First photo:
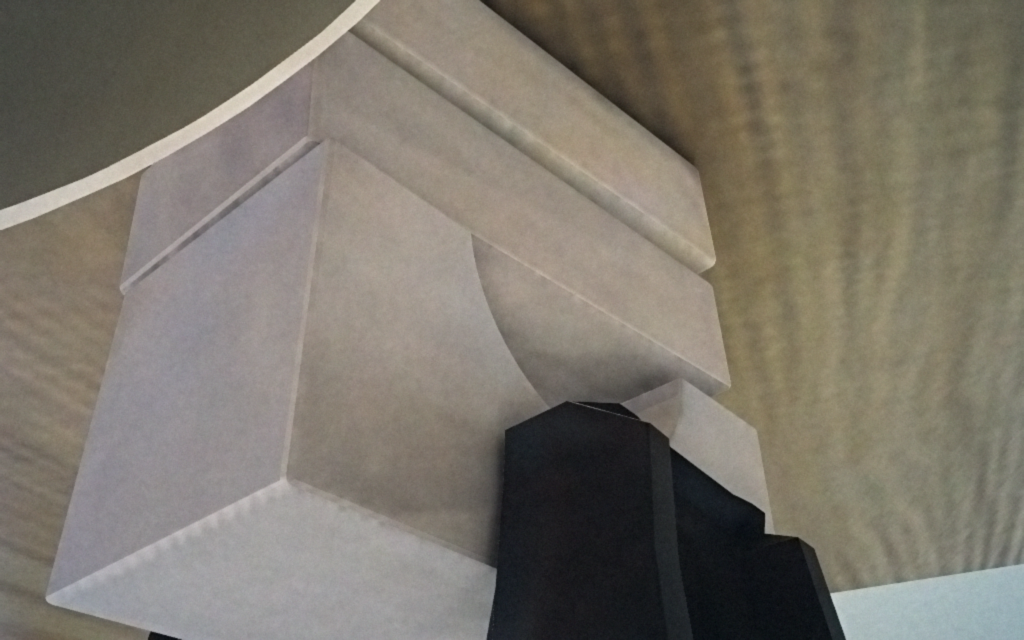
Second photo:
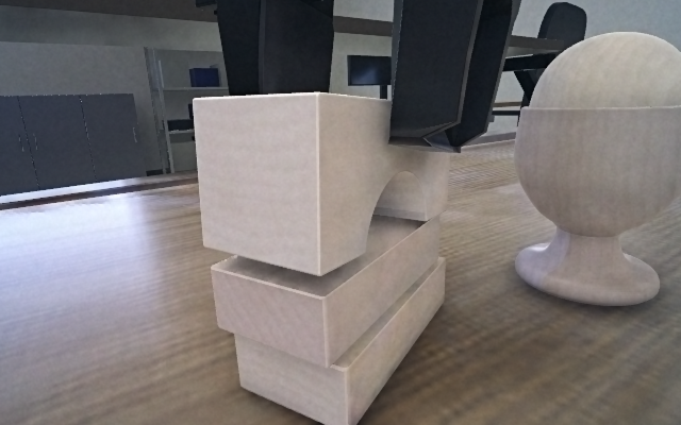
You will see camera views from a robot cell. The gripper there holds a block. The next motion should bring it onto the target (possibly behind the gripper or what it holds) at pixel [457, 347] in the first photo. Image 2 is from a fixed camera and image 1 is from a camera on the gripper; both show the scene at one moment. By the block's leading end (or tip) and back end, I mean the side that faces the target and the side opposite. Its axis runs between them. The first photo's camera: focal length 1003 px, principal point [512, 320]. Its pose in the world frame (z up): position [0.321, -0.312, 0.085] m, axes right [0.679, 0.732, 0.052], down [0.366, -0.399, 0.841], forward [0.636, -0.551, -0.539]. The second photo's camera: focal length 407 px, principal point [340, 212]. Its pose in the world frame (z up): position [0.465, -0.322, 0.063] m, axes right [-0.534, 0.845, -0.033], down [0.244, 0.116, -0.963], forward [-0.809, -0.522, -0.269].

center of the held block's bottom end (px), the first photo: [474, 366]
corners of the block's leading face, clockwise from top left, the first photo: [123, 290], [330, 131], [758, 428], [558, 504]
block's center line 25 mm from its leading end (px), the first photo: [470, 608]
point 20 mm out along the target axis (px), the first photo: [462, 532]
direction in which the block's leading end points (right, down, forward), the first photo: [-0.01, -0.81, 0.58]
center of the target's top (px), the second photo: [344, 234]
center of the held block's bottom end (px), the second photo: [346, 226]
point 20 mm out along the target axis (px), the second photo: [341, 153]
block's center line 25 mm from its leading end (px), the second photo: [347, 121]
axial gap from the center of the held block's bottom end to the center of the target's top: 2 mm
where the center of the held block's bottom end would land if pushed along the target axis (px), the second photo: [346, 236]
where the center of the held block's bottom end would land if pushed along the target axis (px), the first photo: [473, 345]

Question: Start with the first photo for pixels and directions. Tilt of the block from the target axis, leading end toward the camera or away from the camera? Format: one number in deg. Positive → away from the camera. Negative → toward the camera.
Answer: 2.8

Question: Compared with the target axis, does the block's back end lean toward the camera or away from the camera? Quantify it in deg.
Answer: toward, 2.8 deg

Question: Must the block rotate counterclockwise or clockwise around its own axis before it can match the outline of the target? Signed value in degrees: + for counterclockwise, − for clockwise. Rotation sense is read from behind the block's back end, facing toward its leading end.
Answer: 0.8

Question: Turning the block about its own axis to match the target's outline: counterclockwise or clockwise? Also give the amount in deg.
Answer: counterclockwise, 0.8 deg
